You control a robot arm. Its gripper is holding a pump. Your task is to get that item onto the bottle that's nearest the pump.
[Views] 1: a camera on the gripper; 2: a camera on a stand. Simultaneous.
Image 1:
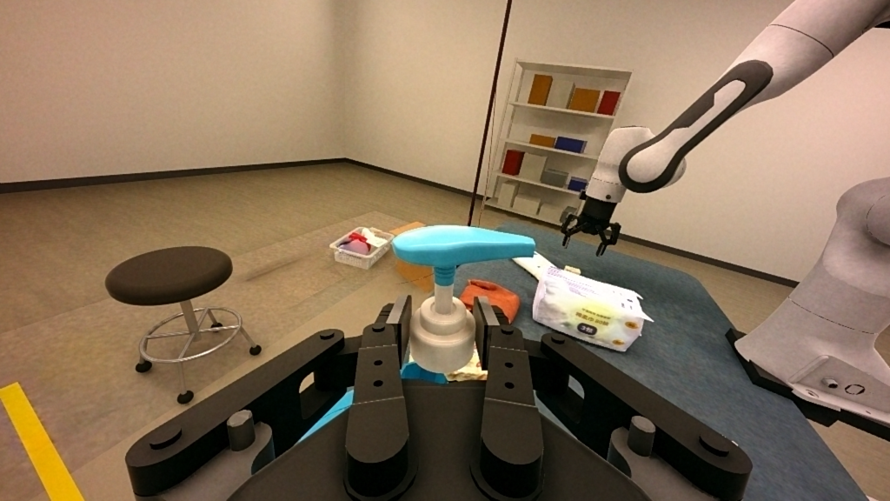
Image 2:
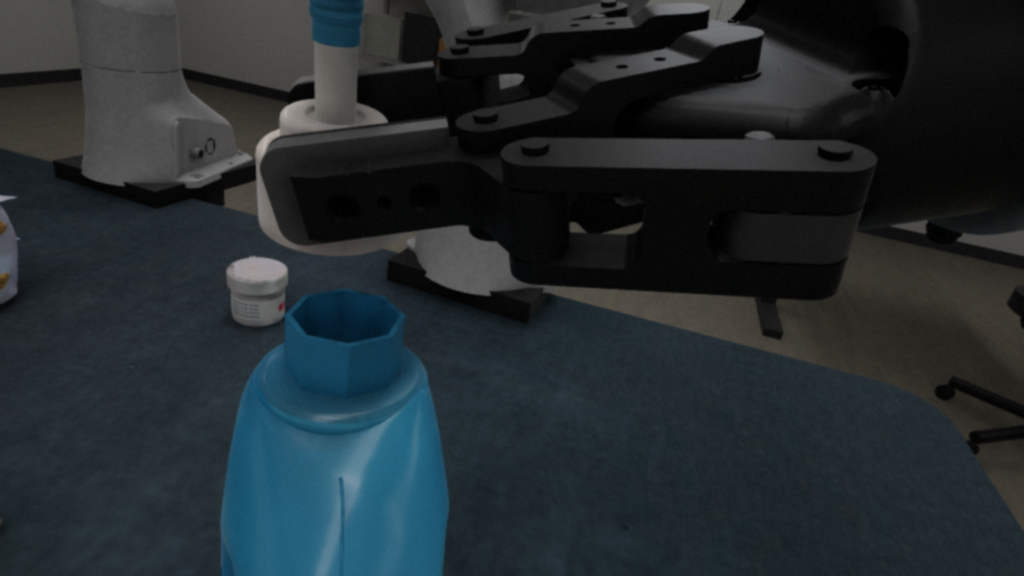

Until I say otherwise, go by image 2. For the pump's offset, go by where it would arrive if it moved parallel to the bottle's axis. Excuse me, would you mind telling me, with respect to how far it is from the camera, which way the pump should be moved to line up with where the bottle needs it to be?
Nearer the camera
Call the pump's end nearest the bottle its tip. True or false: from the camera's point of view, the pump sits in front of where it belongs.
False
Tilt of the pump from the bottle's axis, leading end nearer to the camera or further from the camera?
Further
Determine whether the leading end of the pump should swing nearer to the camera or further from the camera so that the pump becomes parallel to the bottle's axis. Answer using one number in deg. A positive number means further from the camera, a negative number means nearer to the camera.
-7
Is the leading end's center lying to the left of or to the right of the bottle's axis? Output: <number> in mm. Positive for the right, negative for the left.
-3.9
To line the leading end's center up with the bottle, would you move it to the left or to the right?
Right
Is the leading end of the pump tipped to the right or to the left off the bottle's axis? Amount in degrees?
Right, 1°
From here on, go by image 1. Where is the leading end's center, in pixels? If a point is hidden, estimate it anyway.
[442, 346]
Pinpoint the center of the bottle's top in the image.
[422, 379]
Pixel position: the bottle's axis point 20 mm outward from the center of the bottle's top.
[426, 354]
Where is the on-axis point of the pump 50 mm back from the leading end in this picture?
[444, 268]
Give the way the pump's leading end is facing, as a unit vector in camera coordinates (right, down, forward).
[-0.03, 0.90, 0.43]
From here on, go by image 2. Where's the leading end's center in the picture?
[334, 219]
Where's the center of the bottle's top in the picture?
[346, 315]
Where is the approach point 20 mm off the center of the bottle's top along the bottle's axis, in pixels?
[350, 243]
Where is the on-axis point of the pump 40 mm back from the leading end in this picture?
[336, 55]
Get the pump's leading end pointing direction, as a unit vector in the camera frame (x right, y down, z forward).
[-0.17, 0.82, 0.54]
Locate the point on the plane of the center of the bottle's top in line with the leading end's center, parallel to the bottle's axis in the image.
[332, 299]
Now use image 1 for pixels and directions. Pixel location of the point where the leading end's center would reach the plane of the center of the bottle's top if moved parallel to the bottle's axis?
[436, 375]
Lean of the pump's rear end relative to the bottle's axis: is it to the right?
No
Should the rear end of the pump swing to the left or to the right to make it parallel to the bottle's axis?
Right
